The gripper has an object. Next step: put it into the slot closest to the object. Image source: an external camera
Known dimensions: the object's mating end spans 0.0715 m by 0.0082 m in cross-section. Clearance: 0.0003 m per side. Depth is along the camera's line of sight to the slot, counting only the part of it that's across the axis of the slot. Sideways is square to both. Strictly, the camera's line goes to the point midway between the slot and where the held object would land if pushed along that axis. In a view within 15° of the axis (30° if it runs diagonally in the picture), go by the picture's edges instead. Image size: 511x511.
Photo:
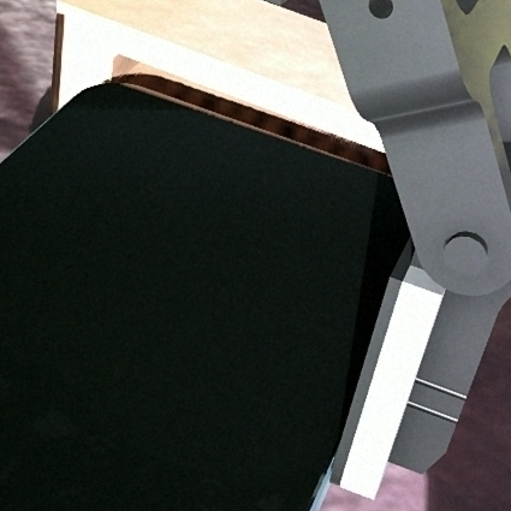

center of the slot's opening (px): (281, 135)
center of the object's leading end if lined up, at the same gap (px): (271, 147)
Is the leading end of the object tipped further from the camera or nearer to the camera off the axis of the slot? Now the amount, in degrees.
nearer, 4°
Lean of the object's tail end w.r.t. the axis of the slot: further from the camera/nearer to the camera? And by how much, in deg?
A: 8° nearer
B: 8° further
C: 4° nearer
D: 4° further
D
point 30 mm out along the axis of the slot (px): (218, 211)
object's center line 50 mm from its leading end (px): (148, 312)
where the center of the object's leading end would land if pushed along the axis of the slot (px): (281, 135)
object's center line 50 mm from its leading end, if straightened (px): (150, 294)
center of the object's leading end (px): (271, 147)
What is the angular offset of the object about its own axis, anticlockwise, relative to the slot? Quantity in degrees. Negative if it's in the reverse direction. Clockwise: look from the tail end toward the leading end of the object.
+1
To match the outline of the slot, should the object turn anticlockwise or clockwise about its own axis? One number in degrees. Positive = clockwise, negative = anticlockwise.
+1
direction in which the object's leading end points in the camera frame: [0.28, -0.57, 0.77]
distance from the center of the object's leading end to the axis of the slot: 0.1 mm
